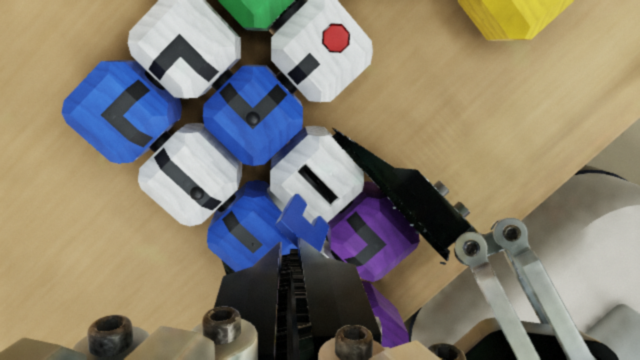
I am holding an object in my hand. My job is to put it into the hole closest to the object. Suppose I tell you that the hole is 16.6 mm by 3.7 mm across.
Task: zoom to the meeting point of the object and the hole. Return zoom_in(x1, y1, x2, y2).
zoom_in(250, 130, 370, 250)
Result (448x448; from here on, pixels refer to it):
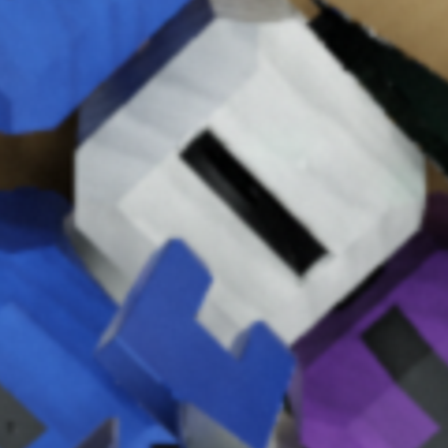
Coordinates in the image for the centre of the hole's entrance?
(254, 205)
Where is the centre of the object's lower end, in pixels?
(230, 294)
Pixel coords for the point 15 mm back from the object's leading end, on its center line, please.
(194, 373)
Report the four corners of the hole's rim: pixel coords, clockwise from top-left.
(177, 157), (208, 129), (329, 252), (299, 280)
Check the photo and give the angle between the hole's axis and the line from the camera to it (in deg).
17
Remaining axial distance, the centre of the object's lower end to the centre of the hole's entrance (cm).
0.81 cm
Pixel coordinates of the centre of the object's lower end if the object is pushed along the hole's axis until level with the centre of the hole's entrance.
(225, 266)
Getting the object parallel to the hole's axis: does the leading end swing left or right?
left
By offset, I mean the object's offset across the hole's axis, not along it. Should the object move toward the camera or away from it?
toward
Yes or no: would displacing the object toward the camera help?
Yes
